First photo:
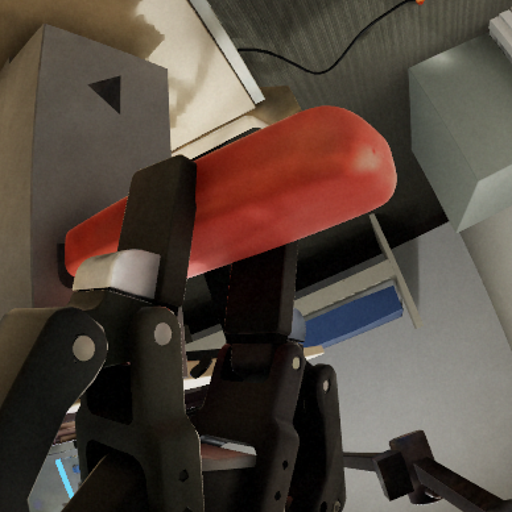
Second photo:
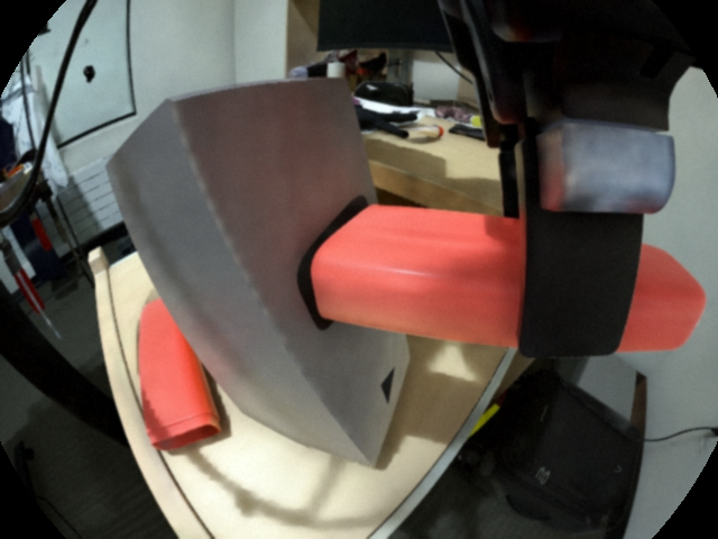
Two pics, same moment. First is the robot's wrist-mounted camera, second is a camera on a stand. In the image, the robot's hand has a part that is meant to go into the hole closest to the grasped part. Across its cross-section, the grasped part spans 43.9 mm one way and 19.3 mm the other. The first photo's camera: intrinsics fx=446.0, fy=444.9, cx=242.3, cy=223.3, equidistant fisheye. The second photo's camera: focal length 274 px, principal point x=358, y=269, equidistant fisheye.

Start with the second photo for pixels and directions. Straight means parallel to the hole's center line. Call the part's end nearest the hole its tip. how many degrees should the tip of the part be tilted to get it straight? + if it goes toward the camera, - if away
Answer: -3°
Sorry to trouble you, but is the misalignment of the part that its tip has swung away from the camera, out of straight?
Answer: No
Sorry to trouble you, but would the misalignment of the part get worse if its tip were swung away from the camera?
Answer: No
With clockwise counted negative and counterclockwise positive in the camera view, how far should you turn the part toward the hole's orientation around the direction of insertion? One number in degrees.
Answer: +8°
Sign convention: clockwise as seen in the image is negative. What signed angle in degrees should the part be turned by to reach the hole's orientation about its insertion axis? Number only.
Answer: 8
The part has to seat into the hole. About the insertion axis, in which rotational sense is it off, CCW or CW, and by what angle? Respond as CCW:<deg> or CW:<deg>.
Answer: CW:8
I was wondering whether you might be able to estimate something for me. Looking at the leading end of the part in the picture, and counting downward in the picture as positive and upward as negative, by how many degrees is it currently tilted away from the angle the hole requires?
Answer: -6°
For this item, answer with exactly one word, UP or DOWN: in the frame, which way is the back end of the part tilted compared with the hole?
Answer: DOWN
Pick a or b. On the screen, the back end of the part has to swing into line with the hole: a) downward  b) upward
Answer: b
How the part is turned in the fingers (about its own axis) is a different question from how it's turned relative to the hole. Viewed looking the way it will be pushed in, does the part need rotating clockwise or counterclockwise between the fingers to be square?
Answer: clockwise
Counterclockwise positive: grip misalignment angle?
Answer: +7°
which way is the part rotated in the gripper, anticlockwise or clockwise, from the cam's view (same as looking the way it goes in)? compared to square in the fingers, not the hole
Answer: anticlockwise
